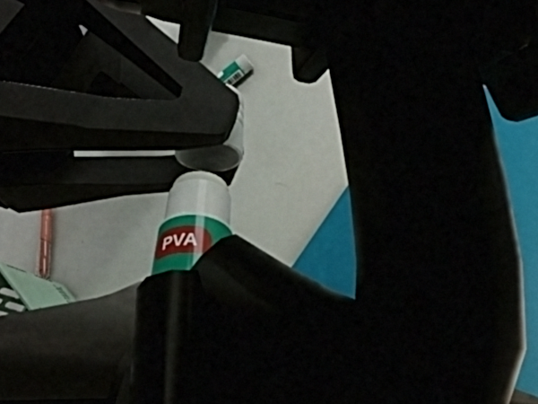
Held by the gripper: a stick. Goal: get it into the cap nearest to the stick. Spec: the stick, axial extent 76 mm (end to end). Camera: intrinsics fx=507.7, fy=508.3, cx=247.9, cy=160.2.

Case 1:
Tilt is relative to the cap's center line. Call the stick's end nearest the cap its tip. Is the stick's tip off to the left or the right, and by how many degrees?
The right, 2°
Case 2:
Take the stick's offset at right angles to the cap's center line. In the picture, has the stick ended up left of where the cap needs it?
Yes
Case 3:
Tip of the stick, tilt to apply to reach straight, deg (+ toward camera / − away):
14°
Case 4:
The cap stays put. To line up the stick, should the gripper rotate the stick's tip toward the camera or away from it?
Rotate the tip 14° toward the camera.
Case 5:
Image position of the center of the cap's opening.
[208, 156]
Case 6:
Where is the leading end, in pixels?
[201, 188]
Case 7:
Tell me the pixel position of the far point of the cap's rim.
[208, 170]
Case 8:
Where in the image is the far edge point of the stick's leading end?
[199, 205]
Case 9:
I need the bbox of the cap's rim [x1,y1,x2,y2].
[178, 141, 239, 170]
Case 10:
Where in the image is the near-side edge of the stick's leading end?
[202, 169]
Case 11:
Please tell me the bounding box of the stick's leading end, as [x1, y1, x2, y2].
[172, 169, 229, 205]
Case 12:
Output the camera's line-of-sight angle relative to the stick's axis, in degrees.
51
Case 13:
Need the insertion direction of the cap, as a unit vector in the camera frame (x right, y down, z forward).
[0.01, -0.88, 0.47]
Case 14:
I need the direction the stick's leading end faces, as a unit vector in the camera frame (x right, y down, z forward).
[0.02, -0.74, 0.68]
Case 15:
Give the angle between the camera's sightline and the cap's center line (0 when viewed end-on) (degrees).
62
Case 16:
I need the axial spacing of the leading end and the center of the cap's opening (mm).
9.9
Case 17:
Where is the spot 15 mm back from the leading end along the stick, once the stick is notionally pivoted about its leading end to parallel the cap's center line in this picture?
[197, 239]
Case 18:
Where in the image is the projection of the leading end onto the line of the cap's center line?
[207, 188]
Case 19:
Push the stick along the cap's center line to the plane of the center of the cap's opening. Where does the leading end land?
[202, 157]
